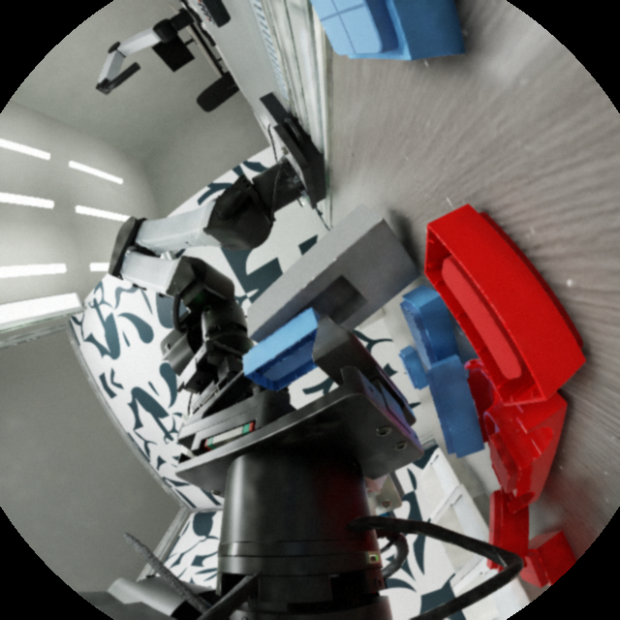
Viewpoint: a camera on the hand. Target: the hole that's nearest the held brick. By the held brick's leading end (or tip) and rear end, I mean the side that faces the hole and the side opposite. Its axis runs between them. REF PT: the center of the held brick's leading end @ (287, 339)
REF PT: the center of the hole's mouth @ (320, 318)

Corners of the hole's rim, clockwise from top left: (271, 334), (341, 274), (368, 301), (303, 353)
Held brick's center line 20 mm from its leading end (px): (292, 359)
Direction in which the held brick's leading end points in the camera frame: [-0.21, -0.61, 0.76]
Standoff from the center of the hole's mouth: 1 mm
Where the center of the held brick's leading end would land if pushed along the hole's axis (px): (287, 338)

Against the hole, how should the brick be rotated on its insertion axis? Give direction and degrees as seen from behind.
Anticlockwise 6°

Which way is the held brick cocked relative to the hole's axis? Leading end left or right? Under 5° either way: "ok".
ok

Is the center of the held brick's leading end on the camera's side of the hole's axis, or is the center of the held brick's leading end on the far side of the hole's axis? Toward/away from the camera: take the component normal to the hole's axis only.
Far side

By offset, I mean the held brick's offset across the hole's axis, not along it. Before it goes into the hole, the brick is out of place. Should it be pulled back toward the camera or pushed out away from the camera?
Pulled back
